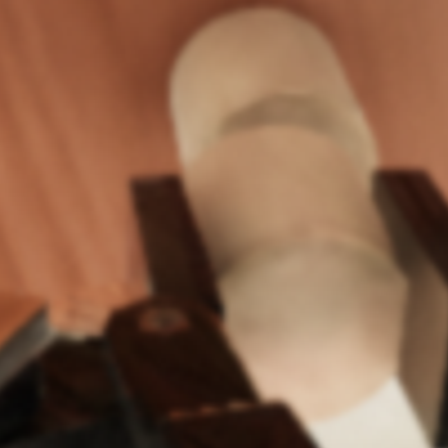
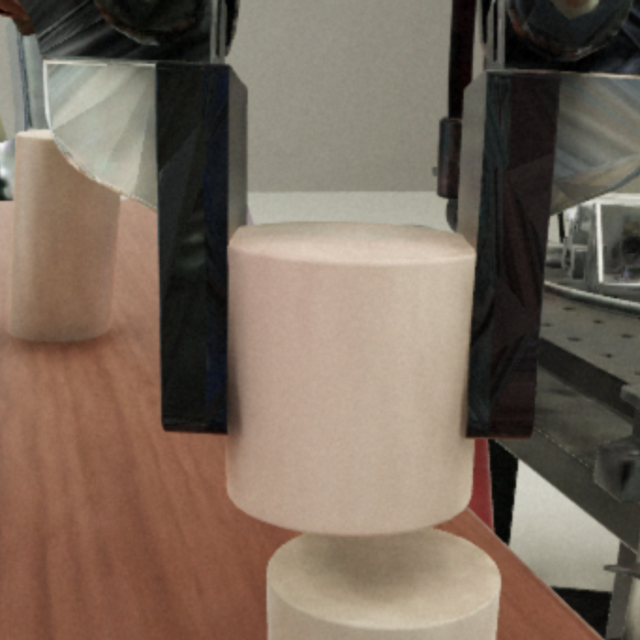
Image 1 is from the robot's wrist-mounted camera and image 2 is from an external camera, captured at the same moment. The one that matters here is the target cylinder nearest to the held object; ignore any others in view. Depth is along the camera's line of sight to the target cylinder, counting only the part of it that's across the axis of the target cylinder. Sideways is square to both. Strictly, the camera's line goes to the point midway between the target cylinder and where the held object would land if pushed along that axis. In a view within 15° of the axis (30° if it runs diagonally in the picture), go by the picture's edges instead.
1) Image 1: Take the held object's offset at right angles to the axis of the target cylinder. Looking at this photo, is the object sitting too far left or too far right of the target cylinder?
It's sitting too far left.
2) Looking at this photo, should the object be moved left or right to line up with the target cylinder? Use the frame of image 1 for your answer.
It should be moved right.
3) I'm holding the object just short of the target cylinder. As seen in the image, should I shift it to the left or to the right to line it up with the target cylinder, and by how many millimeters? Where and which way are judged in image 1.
To the right, 4.1 mm
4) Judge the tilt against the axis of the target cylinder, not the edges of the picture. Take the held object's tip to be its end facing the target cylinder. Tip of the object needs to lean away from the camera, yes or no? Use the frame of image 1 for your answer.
No
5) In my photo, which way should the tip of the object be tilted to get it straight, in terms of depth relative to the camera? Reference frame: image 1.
Toward the camera
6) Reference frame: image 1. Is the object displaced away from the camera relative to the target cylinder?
No
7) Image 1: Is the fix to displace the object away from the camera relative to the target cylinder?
Yes
